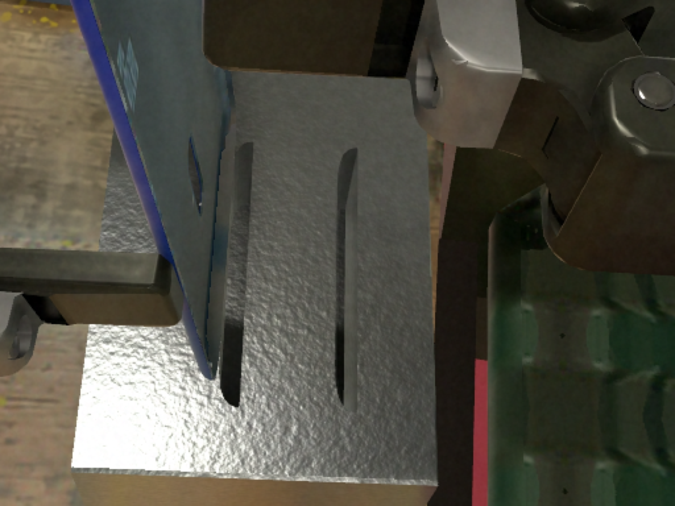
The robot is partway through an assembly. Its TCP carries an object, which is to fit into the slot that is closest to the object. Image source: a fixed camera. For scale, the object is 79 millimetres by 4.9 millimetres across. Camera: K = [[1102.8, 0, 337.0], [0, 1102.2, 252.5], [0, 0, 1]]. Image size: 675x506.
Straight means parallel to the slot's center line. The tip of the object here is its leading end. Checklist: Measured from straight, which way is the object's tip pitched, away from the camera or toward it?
The tip is pitched 2° away from the camera.

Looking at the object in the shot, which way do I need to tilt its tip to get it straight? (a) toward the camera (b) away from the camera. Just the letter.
a

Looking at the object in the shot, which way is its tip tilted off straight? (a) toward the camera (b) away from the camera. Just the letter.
b

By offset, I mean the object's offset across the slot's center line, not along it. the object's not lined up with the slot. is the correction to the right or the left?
to the right

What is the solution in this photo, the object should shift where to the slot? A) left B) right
B

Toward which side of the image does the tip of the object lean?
Right

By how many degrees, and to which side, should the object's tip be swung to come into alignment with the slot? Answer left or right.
6 degrees, left

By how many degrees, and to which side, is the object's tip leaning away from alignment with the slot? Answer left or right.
6 degrees, right
